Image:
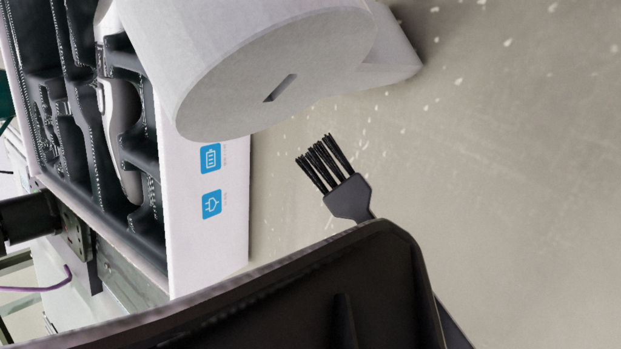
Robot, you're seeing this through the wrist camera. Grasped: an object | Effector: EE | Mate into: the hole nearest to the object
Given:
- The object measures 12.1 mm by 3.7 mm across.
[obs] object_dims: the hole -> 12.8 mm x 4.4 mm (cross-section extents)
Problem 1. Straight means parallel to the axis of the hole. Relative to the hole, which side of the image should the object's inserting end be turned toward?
Right

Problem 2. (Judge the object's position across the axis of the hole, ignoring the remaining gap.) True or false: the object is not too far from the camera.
False

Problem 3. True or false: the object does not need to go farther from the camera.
True
